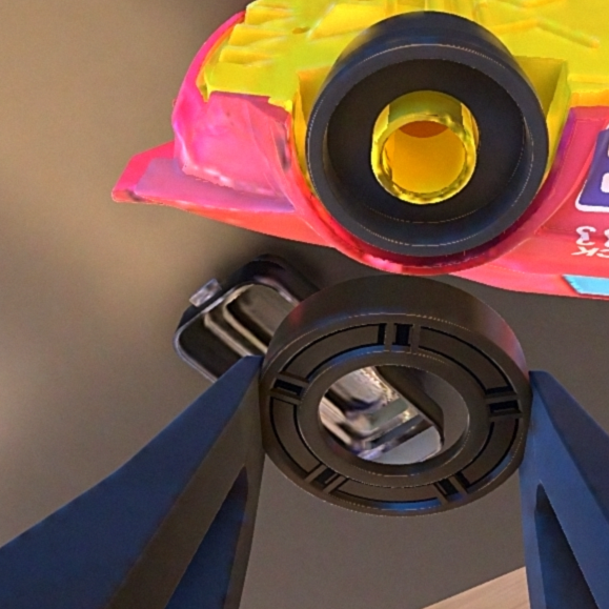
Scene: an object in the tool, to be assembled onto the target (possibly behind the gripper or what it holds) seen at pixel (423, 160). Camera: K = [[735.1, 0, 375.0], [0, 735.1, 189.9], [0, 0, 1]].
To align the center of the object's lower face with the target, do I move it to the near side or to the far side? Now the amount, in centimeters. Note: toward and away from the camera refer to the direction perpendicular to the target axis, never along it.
near side, 1.27 cm

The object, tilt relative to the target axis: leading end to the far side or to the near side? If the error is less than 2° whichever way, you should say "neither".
neither

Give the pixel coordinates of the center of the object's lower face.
(394,380)

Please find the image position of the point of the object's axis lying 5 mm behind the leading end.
(393,405)

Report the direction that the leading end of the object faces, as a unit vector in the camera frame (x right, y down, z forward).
[0.05, -0.49, 0.87]

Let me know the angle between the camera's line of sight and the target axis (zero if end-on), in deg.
28°

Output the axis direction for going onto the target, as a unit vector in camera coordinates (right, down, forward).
[0.05, -0.50, 0.86]

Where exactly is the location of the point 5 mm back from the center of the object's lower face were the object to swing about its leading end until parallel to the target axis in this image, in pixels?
(393,405)

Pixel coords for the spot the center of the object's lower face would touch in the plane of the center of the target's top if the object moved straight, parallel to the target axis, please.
(401,216)
